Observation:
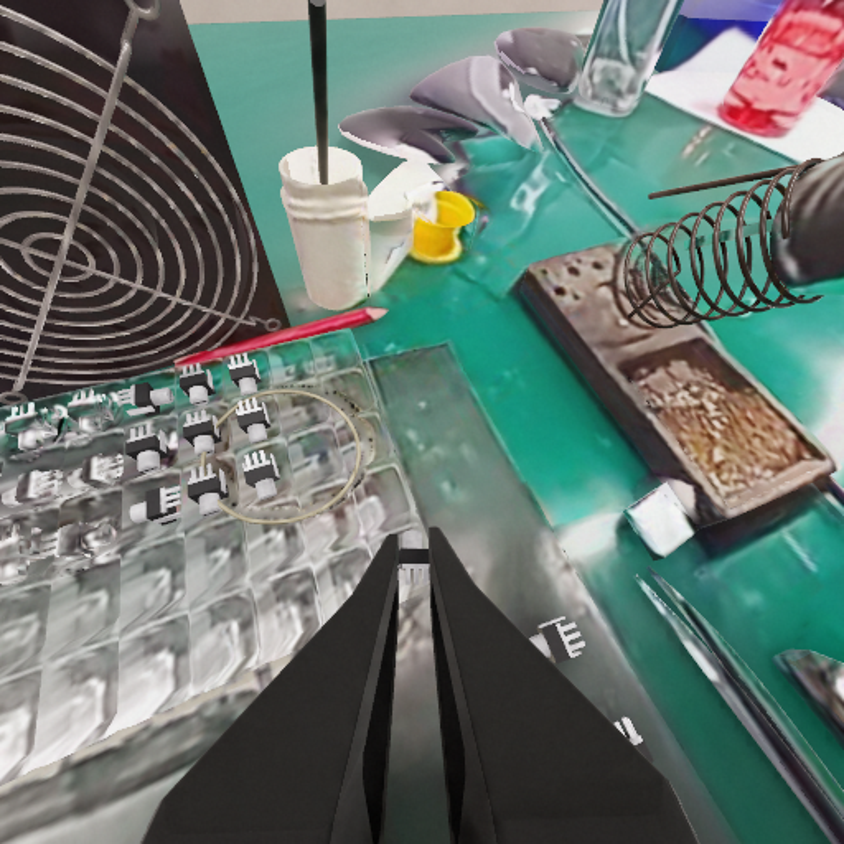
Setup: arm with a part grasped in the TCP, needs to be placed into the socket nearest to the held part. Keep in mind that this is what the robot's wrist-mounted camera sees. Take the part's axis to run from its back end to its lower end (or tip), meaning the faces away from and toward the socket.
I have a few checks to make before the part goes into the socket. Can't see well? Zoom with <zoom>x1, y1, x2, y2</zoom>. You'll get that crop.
<zoom>340, 470, 510, 640</zoom>
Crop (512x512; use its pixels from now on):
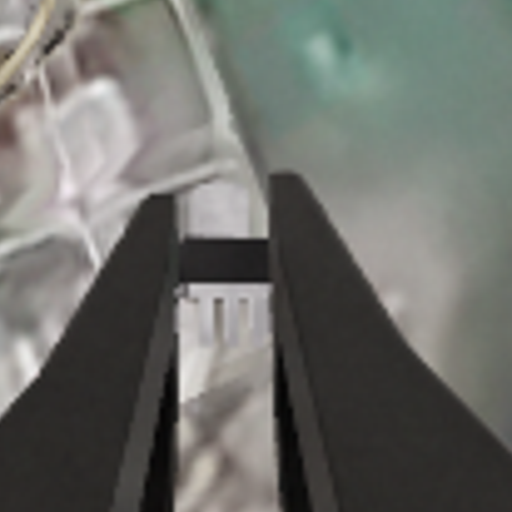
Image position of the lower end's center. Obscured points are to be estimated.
[211, 278]
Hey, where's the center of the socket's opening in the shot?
[192, 263]
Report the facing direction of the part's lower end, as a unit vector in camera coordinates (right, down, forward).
[-0.25, 0.52, 0.82]
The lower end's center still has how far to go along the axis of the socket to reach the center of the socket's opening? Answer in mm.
Hard to tell when looking along the axis: roughly 0 to 10 mm. A look from the side would settle it.
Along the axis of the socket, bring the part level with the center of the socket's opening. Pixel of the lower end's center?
[210, 282]
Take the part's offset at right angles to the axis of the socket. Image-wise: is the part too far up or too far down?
Too far down
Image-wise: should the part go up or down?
Up
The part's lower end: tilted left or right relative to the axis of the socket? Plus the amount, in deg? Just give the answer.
11° left
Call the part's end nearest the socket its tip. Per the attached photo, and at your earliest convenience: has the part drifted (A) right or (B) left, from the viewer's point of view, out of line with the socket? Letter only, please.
A
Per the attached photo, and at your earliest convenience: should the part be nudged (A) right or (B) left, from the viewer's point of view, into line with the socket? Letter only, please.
B
